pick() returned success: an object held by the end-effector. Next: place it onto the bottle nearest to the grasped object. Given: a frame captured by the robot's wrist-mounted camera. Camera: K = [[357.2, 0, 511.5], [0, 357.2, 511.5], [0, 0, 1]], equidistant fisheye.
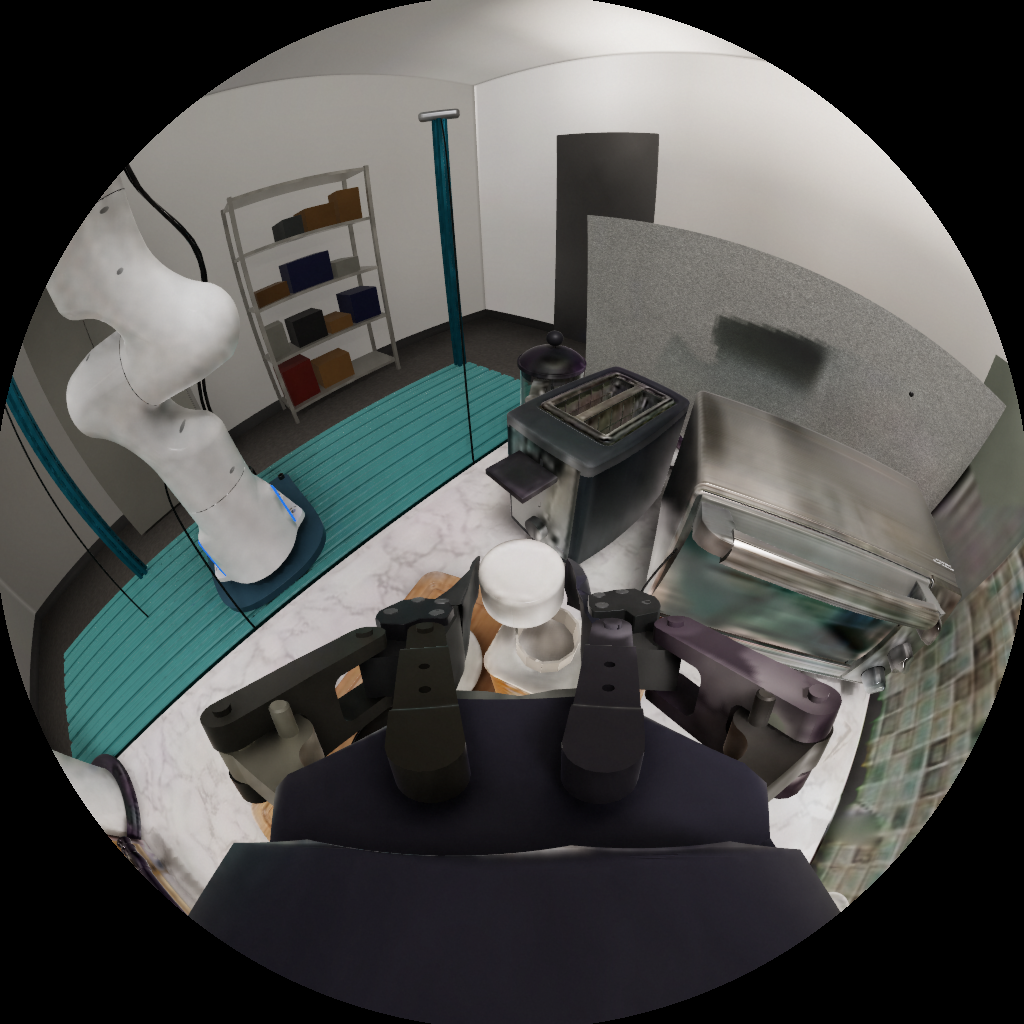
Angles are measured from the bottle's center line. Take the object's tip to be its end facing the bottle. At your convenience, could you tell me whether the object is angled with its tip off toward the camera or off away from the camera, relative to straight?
Toward
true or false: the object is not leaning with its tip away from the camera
true
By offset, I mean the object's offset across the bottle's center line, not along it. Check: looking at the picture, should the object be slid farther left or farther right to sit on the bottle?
Farther right
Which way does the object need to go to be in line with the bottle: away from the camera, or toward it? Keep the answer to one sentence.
It needs to go toward the camera.
